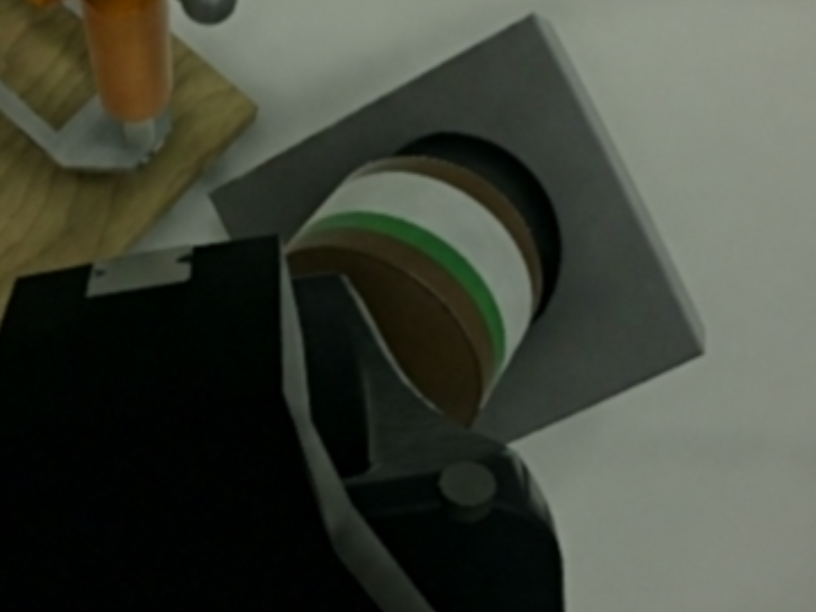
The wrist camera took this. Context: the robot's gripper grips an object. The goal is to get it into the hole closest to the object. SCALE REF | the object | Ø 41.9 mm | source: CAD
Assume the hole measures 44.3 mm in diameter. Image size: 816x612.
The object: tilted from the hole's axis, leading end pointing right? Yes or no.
yes
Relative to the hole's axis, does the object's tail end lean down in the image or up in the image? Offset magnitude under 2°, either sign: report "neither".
down
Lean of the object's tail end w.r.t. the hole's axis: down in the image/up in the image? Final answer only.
down
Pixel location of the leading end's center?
(434, 254)
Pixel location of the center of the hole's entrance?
(445, 248)
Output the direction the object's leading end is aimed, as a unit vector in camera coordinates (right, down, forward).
[0.46, -0.52, 0.72]
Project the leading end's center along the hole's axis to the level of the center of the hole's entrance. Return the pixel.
(447, 247)
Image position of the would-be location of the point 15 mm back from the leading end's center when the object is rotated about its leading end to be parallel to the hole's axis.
(415, 265)
